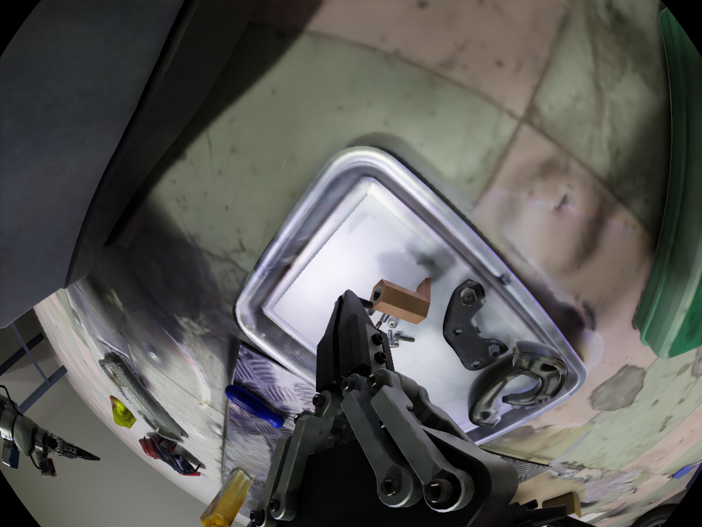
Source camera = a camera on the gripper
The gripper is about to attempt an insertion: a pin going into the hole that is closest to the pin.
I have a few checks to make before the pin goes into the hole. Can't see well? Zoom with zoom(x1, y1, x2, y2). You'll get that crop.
zoom(320, 270, 420, 370)
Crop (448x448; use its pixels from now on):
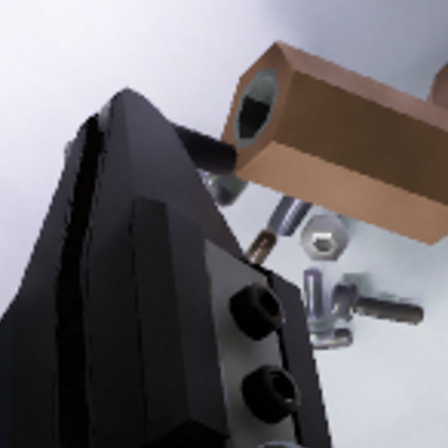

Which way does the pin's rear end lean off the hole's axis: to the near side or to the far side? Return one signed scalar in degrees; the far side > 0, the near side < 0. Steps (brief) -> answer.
If it were straight, the pin would be seen about 66° from end-on
It's seen about 54° from end-on
Its rear end leans 66 - 54 = 12° to the near side, so its leading end points to the far side
=> -12

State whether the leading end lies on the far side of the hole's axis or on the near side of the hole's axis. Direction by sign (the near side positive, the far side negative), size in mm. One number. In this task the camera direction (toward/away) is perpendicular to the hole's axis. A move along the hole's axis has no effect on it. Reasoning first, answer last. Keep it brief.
Leading end at [227, 161], hole at [255, 107]
Gap along the axis ≈ 3.2 mm
Pushed straight in, it lands at [248, 169]
Its miss has a component of 15.3 px to the near side
Scale that way ≈ 3.05 px/mm
Offset = 15.3 / 3.05 = 5.0 mm
=> 5.0
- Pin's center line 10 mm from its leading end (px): [168, 139]
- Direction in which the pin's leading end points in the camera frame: [0.79, 0.36, 0.49]
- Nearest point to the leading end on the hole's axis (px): [235, 99]
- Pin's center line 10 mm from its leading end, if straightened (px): [160, 137]
